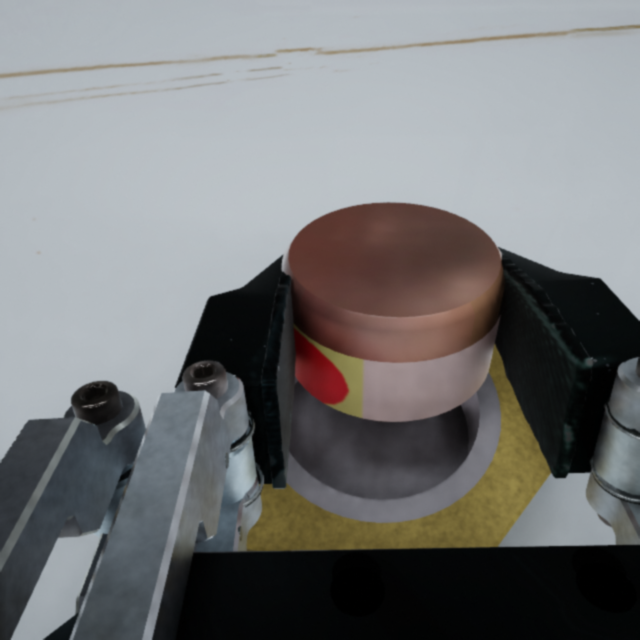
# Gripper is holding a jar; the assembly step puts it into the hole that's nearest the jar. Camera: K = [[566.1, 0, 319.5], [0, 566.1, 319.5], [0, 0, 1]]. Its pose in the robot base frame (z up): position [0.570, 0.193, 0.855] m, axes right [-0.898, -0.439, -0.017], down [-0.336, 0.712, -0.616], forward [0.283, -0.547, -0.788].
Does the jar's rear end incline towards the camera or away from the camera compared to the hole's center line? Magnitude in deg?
12° away
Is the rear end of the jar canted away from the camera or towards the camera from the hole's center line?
away
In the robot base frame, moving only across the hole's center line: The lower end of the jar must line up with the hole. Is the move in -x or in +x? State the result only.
-x
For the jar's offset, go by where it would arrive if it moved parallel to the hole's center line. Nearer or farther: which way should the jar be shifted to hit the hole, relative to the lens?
Nearer
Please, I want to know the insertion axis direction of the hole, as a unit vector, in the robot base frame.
[0.00, 0.00, -1.00]
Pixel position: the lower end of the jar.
(387, 350)
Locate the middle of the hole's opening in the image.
(376, 399)
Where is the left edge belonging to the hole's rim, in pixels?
(277, 385)
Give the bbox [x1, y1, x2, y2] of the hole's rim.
[275, 320, 479, 499]
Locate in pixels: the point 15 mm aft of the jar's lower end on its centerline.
(390, 298)
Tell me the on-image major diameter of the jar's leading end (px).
197
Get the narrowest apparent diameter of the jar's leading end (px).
132
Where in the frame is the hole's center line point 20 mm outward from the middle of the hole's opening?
(382, 350)
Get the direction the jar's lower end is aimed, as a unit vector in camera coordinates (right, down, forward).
[0.03, 0.78, 0.63]
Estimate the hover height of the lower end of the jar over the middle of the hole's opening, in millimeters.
7.5
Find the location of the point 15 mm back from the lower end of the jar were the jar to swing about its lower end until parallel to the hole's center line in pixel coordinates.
(392, 309)
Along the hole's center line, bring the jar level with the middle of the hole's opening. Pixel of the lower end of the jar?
(384, 368)
